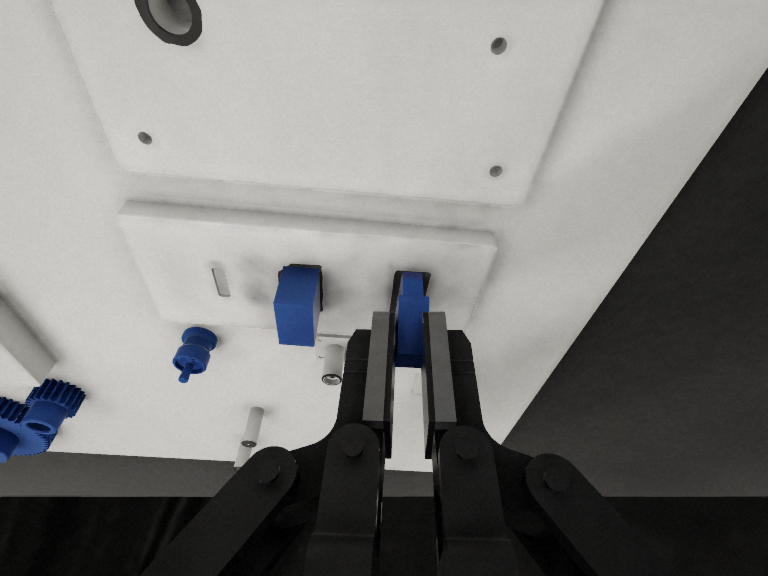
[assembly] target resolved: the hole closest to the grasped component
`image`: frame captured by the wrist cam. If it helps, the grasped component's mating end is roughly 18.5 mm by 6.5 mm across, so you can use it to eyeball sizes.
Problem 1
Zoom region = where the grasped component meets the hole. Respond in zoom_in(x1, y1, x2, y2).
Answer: zoom_in(290, 220, 490, 420)
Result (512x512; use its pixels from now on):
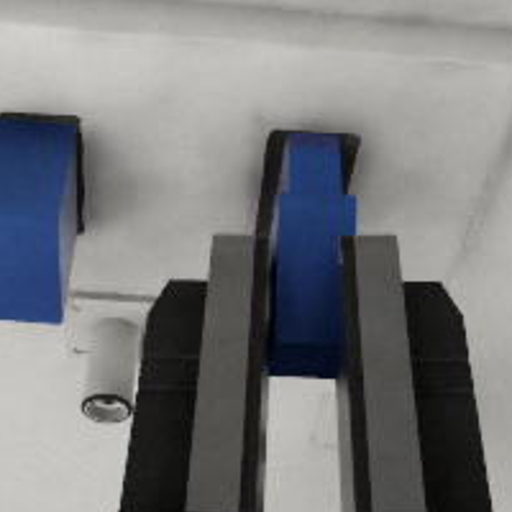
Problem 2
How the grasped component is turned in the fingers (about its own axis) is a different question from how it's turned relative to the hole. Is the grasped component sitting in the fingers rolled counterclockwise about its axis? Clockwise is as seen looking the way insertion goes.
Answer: no
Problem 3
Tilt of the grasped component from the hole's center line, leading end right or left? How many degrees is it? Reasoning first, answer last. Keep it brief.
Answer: Leading end at (304, 174)
20 mm back along its center line: (306, 311)
If it were straight, that would be at (308, 296)
The difference has a component of 1.5 px left
At about 8.33 px/mm, that's 1.5 / 8.33 = 0.2 mm
Its rear end leans asin(0.2 / 20) = 1° that way, so its leading end points right
Final answer: 1° right
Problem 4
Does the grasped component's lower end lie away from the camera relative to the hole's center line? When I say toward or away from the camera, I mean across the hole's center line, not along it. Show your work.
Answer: Leading end at (304, 174), hole at (303, 195)
Gap along the axis ≈ 1.7 mm
Pushed straight in, it lands at (304, 165)
Its miss has a component of 29.5 px toward the camera
Scale that way ≈ 5.09 px/mm
Offset = 29.5 / 5.09 = 5.8 mm
Final answer: no
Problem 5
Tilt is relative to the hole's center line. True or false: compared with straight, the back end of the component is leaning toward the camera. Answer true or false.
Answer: false
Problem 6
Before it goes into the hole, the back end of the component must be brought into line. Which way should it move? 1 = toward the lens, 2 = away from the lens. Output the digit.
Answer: 1
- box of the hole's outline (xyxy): [268, 142, 341, 242]
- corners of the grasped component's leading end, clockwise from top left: (288, 132), (339, 135), (318, 212), (273, 209)
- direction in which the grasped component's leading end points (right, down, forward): [0.02, -0.83, 0.56]
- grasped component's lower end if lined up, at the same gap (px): (303, 204)
